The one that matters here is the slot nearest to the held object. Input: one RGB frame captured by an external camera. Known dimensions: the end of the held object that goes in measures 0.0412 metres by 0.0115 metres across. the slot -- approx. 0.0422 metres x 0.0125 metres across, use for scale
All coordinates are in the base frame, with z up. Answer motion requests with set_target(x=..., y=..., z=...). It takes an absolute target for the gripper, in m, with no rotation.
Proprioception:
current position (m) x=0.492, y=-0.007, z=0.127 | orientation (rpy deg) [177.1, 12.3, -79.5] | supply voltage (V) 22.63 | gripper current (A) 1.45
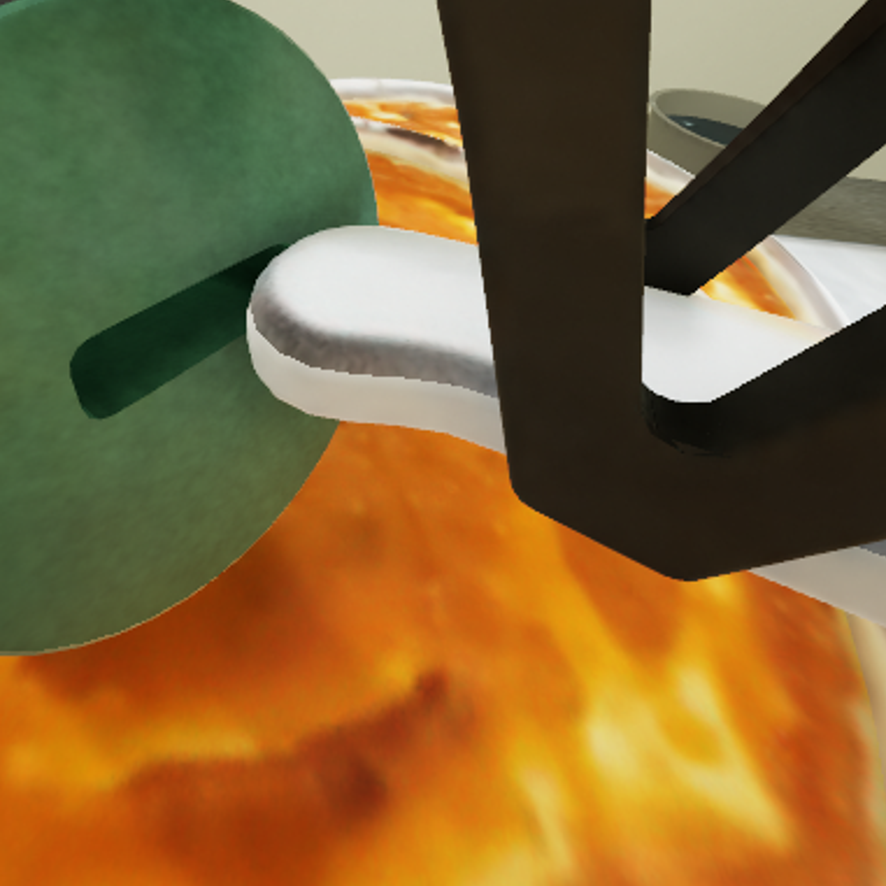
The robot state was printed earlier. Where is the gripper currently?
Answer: x=0.492, y=-0.007, z=0.127
